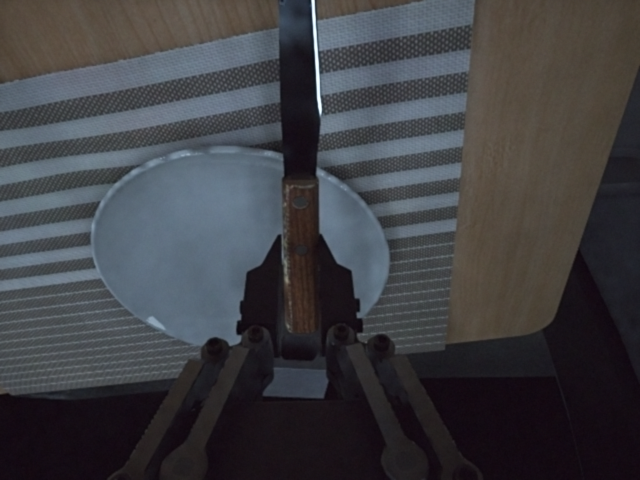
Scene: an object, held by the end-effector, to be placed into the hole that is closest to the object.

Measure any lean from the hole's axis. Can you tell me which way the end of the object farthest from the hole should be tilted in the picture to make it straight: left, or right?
Right

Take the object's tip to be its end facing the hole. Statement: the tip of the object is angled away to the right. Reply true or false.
true

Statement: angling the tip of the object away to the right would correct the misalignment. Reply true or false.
false

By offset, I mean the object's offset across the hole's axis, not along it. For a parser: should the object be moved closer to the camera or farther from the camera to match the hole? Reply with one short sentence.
It should be moved farther from the camera.
